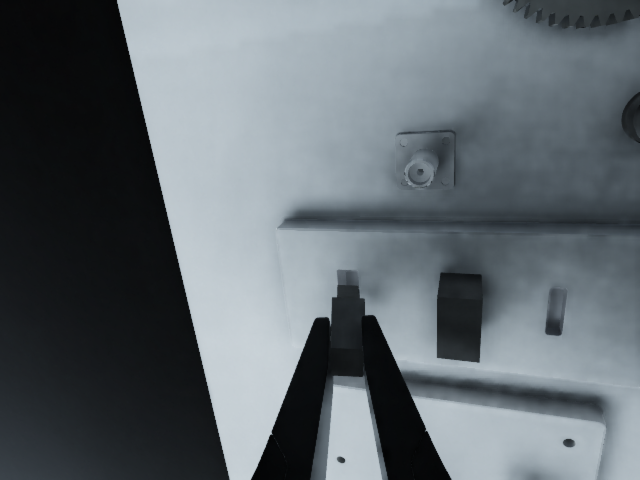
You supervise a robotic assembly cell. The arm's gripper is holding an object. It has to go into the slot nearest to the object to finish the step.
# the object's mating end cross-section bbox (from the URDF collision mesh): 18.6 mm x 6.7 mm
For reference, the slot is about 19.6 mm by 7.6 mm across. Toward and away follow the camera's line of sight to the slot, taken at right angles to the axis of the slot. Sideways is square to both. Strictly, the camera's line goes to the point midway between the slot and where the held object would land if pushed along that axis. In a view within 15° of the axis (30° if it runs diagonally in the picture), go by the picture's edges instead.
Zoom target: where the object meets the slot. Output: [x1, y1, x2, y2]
[270, 250, 430, 410]
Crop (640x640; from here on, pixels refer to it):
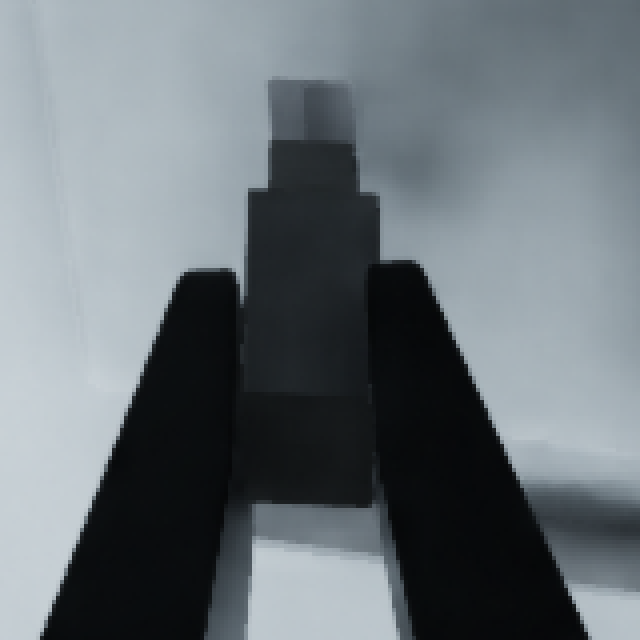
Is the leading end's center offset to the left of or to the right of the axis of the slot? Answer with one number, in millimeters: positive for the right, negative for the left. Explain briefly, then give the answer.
Leading end at (307, 237), slot at (317, 181)
Gap along the axis ≈ 9.6 mm
Pushed straight in, it lands at (335, 180)
Its miss has a component of 15.9 px to the right
Scale that way ≈ 11.54 px/mm
Offset = 15.9 / 11.54 = 1.4 mm
Answer: 1.4
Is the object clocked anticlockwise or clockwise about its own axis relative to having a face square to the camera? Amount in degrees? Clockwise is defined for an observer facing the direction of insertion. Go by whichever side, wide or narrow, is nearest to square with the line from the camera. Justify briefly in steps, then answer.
Across its leading end, its midline runs from (266, 235) to (348, 239)
Square to the camera, that would run from (266, 237) to (348, 237)
So it's rolled about 2° clockwise
Answer: clockwise, 2°
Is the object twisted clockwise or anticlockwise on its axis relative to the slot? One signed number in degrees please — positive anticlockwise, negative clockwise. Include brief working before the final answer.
Across its leading end, its midline runs from (266, 235) to (348, 239)
Matched to the slot, that would run from (266, 240) to (348, 235)
So it's rolled about 7° clockwise
Answer: -7
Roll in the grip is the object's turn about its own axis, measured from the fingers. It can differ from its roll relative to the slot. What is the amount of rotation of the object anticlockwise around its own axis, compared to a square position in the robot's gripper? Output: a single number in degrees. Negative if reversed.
-6
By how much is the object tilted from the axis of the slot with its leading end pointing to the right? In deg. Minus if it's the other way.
-15
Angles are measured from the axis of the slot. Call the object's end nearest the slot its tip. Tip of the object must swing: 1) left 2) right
2
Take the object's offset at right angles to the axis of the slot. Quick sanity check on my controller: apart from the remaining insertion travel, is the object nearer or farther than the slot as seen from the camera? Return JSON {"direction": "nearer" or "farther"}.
{"direction": "nearer"}
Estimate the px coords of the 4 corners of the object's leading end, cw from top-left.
(269, 139), (353, 142), (342, 330), (263, 327)
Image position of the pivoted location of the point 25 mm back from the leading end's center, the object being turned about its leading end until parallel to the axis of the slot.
(216, 422)
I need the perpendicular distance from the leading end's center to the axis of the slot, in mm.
1.6 mm
